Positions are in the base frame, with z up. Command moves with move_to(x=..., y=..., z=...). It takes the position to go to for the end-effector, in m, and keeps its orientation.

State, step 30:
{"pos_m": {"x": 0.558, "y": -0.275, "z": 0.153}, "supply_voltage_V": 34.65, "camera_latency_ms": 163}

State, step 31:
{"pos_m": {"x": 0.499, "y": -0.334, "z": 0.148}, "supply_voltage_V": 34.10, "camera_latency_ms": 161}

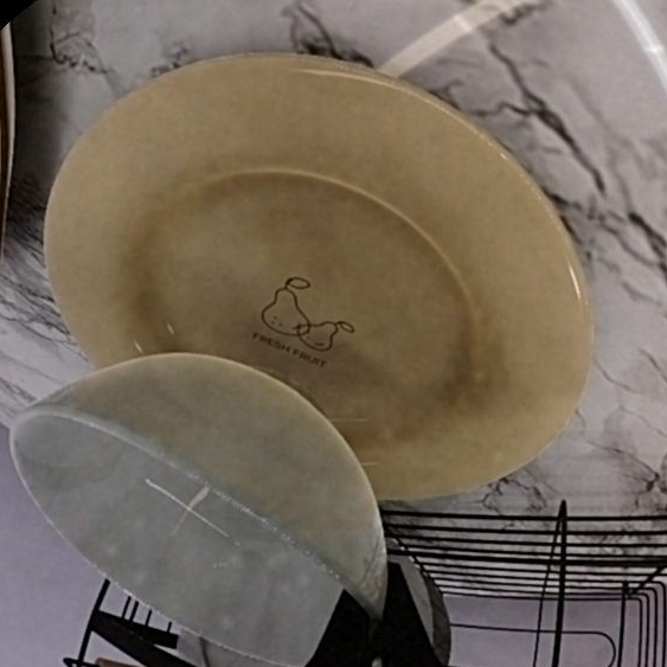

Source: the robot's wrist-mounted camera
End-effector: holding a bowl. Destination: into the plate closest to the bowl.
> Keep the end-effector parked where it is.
move_to(x=0.499, y=-0.334, z=0.148)

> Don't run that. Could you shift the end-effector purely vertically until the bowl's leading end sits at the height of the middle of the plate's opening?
move_to(x=0.499, y=-0.334, z=0.136)
